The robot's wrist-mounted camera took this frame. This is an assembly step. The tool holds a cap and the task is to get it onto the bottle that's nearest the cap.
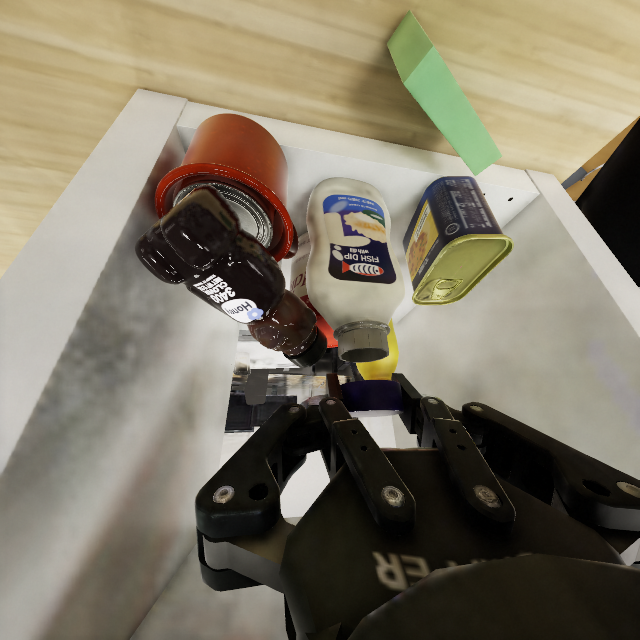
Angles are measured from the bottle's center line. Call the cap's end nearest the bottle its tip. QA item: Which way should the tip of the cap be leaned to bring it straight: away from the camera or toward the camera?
The tip should be leaned 2° toward the camera.
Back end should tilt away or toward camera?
away
